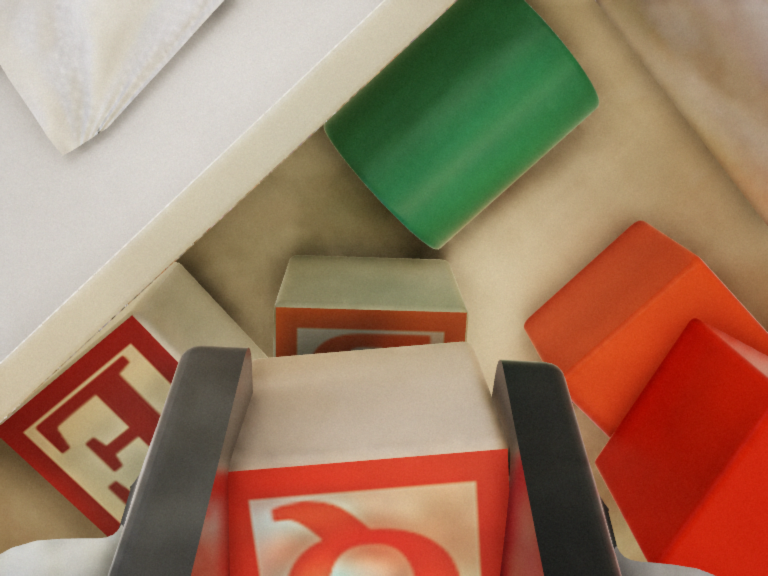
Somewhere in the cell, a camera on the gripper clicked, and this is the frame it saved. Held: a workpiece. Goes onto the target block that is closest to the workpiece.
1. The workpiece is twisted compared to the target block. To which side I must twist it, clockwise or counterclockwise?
Clockwise
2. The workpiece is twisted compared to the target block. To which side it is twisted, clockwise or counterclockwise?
Counterclockwise
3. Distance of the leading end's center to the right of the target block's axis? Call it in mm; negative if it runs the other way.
0.1
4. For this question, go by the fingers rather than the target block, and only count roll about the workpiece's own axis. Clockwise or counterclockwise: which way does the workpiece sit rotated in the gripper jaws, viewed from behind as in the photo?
Counterclockwise
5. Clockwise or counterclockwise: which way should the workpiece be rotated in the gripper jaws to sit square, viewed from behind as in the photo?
Clockwise
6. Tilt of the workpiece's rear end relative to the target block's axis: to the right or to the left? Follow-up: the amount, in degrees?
0°
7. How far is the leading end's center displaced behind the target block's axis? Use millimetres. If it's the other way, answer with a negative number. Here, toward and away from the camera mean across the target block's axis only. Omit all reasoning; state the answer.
0.3
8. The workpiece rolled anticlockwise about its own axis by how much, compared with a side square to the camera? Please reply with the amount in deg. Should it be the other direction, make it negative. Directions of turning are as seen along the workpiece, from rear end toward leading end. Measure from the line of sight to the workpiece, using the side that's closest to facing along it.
4
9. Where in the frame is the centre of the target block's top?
(368, 397)
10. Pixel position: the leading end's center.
(369, 450)
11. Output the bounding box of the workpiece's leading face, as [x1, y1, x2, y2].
[246, 337, 483, 554]
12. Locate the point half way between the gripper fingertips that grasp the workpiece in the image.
(369, 414)
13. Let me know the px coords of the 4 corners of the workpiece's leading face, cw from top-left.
(246, 356), (473, 337), (483, 536), (274, 554)
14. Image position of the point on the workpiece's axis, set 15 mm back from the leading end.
(370, 510)
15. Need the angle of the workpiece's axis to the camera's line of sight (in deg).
28
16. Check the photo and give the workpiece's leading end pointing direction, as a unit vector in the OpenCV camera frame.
[-0.02, -0.29, 0.96]
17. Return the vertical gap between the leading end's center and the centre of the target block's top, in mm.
16.4
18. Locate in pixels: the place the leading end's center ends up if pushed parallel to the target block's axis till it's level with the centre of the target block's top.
(368, 399)
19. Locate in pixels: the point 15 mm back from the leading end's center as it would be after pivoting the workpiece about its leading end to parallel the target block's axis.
(371, 510)
